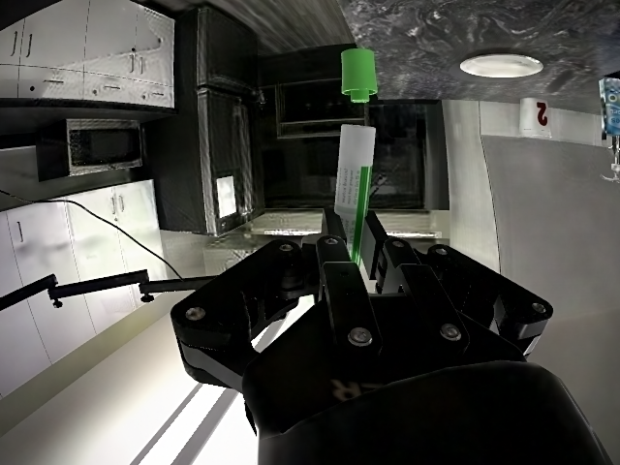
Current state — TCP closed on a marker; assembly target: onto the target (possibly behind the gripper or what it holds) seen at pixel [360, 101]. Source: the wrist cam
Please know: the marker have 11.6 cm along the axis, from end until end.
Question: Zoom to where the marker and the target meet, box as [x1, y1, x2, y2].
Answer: [310, 70, 420, 180]
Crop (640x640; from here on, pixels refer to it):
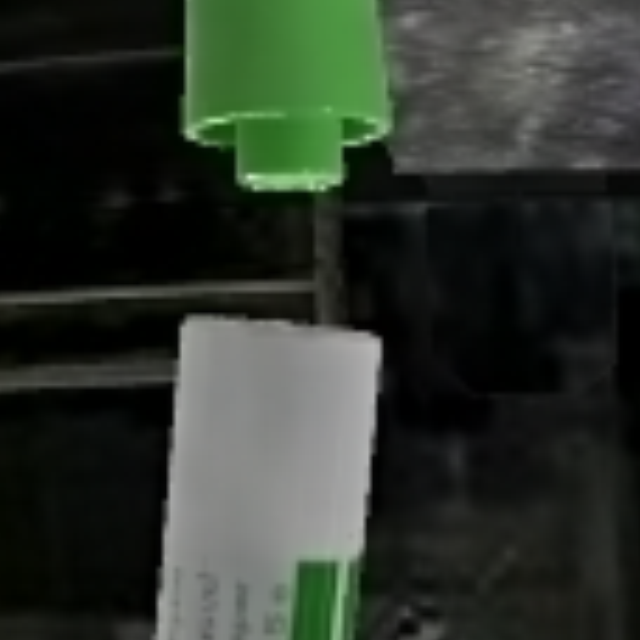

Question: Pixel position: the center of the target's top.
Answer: (290, 183)

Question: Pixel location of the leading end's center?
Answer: (281, 324)

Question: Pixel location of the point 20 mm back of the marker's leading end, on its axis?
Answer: (262, 554)

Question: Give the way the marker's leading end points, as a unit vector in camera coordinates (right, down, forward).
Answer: [0.06, -0.93, -0.36]

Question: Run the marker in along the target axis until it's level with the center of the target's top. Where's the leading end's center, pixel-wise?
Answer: (274, 166)

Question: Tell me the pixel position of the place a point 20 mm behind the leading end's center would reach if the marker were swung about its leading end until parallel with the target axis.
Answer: (289, 558)

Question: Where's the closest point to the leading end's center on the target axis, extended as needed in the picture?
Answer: (297, 333)

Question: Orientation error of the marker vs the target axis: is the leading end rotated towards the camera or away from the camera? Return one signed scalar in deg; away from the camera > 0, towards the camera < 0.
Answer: -6

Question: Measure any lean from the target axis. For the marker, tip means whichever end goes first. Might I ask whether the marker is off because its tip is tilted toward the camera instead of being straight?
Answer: Yes

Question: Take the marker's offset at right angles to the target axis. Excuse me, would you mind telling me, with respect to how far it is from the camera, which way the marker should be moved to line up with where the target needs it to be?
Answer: Farther from the camera

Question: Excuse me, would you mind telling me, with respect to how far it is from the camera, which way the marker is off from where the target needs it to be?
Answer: Too near the camera

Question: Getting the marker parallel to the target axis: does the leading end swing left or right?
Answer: left

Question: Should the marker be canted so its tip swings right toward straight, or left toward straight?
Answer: Left
